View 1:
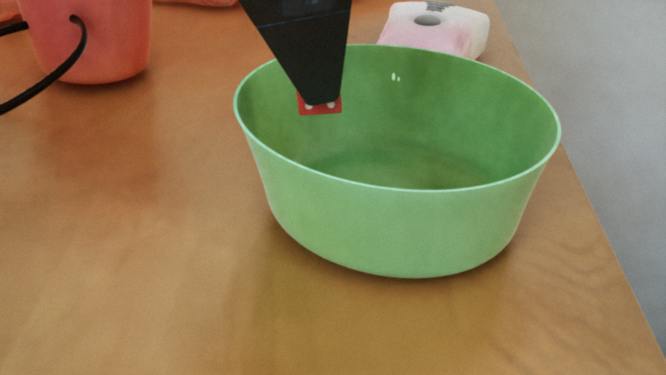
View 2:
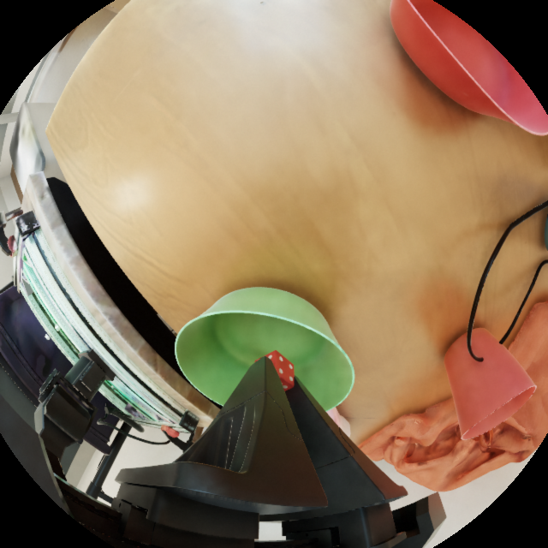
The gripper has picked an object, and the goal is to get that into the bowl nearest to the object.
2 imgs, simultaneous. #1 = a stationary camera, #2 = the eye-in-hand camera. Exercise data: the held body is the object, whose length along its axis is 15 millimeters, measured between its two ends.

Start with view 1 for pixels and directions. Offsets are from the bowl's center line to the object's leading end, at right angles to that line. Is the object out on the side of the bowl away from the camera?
No
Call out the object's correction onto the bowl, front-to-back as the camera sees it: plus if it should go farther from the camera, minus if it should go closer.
+22.3 mm
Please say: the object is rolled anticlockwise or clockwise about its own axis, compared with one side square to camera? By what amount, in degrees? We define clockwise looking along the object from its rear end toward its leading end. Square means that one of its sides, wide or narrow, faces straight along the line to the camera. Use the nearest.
anticlockwise, 1.8 degrees
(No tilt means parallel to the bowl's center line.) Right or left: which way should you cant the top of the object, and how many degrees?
Right, 5.8 degrees
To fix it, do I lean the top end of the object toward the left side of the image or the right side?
Right side
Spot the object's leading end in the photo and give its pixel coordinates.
(319, 106)
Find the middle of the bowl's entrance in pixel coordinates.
(395, 104)
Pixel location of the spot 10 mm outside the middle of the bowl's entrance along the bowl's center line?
(398, 80)
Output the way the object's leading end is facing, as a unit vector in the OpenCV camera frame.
[0.04, 0.86, 0.51]
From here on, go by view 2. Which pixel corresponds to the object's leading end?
(274, 362)
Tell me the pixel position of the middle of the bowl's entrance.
(259, 382)
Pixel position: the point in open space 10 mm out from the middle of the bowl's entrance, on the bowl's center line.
(256, 394)
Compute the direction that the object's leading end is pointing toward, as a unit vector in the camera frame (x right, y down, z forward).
[0.06, -0.44, 0.90]
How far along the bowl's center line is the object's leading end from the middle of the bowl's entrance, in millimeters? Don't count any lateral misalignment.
7.7 mm
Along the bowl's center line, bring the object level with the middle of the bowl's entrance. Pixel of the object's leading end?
(276, 351)
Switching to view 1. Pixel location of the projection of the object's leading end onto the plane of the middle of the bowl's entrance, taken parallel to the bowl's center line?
(318, 126)
